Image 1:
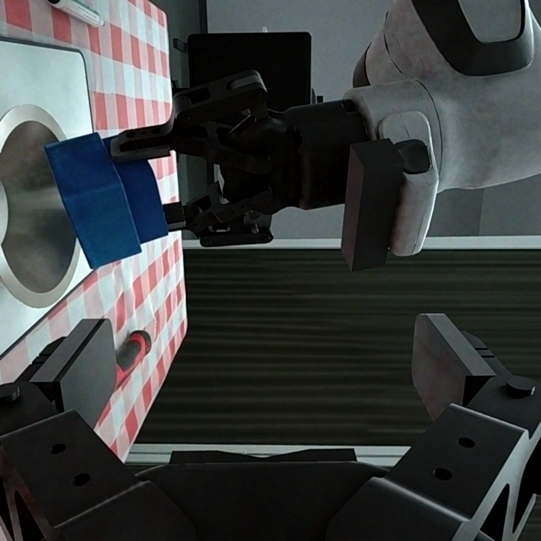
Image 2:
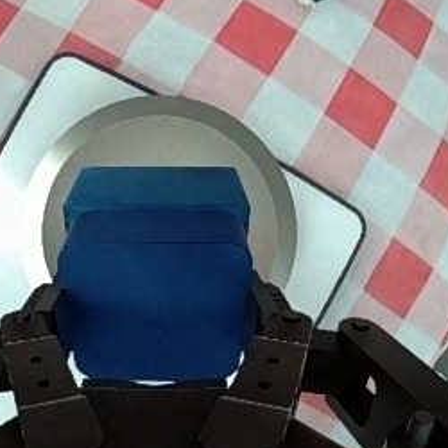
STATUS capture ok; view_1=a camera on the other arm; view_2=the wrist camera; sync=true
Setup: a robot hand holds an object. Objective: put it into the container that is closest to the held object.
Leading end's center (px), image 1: (67, 208)
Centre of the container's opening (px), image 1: (42, 208)
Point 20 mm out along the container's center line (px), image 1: (71, 208)
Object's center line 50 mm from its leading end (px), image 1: (138, 187)
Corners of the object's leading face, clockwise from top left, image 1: (42, 144), (71, 215), (90, 271), (61, 200)
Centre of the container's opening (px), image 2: (158, 234)
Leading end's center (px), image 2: (159, 233)
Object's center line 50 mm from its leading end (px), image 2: (156, 305)
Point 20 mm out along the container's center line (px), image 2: (158, 235)
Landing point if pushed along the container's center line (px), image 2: (159, 232)
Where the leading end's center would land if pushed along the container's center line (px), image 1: (42, 208)
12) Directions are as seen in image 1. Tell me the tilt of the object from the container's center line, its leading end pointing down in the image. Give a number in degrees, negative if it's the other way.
18
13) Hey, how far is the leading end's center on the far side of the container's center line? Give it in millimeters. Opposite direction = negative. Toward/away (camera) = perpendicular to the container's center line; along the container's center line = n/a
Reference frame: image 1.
-0.6
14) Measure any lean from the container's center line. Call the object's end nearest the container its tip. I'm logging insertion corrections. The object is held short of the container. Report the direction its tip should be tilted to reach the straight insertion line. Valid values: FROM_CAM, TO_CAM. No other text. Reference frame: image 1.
FROM_CAM
